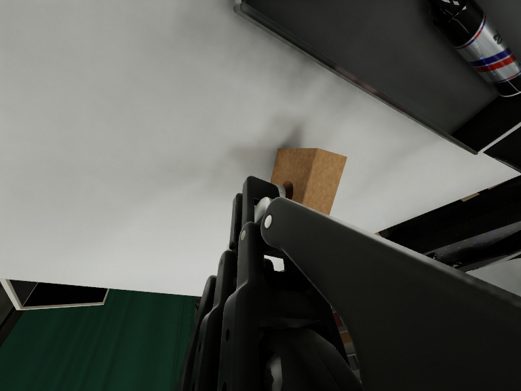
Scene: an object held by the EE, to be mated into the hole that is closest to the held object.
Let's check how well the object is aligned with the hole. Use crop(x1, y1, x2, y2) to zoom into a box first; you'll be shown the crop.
crop(240, 120, 340, 220)
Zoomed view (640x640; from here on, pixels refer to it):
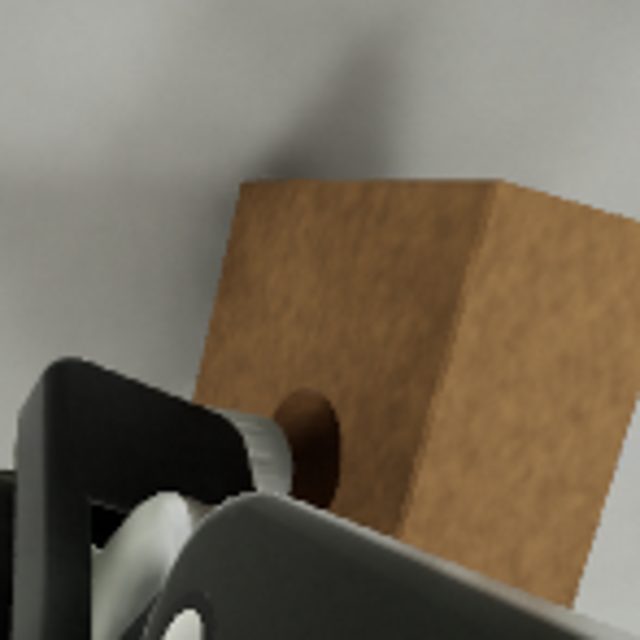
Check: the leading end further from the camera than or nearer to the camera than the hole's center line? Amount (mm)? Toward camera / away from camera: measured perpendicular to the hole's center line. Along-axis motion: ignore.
3.4 mm nearer
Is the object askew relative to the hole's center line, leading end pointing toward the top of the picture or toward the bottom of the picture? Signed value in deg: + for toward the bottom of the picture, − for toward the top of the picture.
0
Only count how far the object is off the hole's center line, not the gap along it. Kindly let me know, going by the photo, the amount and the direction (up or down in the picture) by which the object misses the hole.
Down, 1.8 mm
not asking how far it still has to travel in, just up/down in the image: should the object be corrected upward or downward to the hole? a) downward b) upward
b
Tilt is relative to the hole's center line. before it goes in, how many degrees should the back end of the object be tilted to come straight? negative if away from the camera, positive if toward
-13°
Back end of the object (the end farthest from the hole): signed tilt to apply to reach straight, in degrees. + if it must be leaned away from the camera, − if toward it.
13°
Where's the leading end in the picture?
(251, 475)
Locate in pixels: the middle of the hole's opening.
(295, 466)
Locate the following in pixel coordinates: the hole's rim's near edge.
(340, 472)
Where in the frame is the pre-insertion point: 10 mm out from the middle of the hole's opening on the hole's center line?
(223, 456)
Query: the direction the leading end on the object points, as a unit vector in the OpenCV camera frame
[0.82, 0.09, 0.57]
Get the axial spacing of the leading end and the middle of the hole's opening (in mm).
7.8
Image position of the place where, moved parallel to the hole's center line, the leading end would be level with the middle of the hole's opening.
(308, 483)
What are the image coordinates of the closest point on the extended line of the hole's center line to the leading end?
(239, 458)
